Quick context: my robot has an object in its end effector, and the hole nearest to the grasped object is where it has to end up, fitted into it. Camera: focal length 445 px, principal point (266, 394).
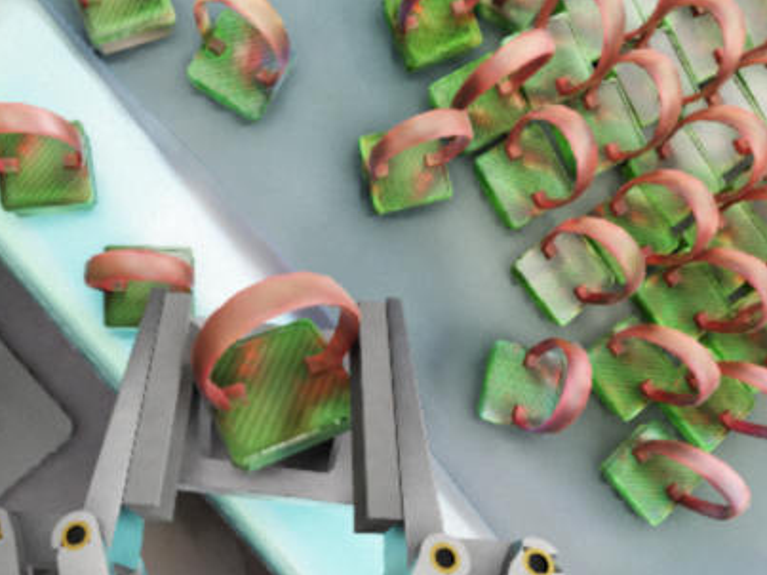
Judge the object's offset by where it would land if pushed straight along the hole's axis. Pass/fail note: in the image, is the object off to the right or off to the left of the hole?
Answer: Off to the right
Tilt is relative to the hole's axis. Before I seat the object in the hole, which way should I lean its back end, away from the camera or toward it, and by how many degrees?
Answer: Toward the camera, by 16 degrees.
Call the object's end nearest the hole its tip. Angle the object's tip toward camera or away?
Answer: away
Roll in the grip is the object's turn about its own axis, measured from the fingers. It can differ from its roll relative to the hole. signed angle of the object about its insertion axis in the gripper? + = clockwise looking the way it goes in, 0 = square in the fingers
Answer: -28°
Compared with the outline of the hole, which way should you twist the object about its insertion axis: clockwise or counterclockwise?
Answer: Twist it clockwise.
